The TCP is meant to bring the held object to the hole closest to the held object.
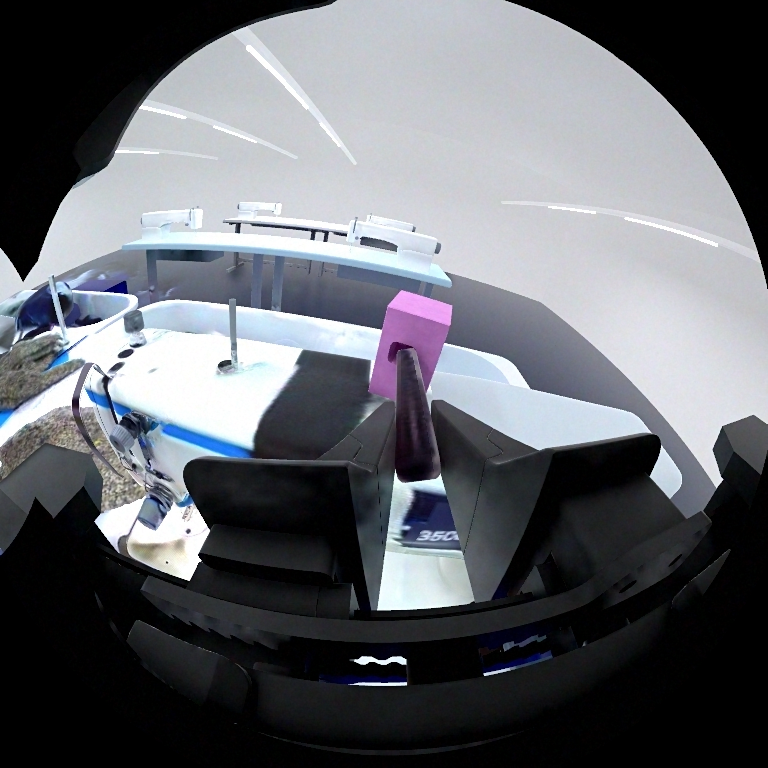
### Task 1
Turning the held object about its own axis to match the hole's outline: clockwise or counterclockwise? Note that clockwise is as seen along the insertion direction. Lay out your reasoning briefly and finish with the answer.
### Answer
Across its leading end, its midline runs from (398, 357) to (416, 354)
Matched to the hole, that would run from (398, 354) to (415, 358)
So it's rolled about 23° counterclockwise
Answer: Clockwise
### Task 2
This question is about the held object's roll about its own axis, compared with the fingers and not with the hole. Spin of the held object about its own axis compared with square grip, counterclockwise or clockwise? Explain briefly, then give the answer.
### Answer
Across its leading end, its midline runs from (398, 357) to (416, 354)
Square in the fingers, that would run from (398, 356) to (416, 356)
So it's rolled about 8° counterclockwise
Answer: Counterclockwise
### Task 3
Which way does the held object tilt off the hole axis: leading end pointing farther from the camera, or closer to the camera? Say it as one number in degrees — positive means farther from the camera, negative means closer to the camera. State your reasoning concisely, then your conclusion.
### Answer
Leading end at (407, 356)
50 mm back along its center line: (412, 406)
If it were straight, that would be at (386, 406)
The difference has a component of 7.9 px closer to the camera
At about 1.9 px/mm, that's 7.9 / 1.9 = 4.2 mm
Its rear end leans asin(4.2 / 50) = 5° that way, so its leading end points farther from the camera
Answer: 5
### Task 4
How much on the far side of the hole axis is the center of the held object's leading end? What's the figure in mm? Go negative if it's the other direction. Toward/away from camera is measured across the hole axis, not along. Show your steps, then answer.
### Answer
Leading end at (407, 356), hole at (401, 355)
Gap along the axis ≈ 2.9 mm
Pushed straight in, it lands at (408, 354)
Its miss has a component of 3.4 px closer to the camera
Scale that way ≈ 1.54 px/mm
Offset = 3.4 / 1.54 = 2.2 mm
Answer: -2.2
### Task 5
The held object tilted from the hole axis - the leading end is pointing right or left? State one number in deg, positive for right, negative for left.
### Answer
-11
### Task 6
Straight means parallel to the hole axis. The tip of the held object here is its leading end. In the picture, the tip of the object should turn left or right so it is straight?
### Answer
right
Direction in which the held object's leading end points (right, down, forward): [0.03, -0.51, 0.86]
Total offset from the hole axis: 3.9 mm
